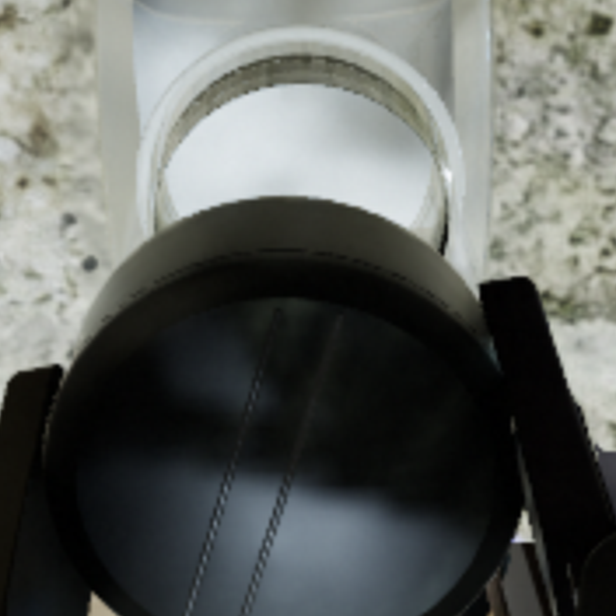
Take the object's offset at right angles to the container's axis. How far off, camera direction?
8.0 mm too far from the camera.
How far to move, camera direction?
8.0 mm toward the camera.
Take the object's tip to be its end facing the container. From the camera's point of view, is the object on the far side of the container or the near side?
The far side
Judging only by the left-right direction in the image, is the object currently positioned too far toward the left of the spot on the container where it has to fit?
Yes
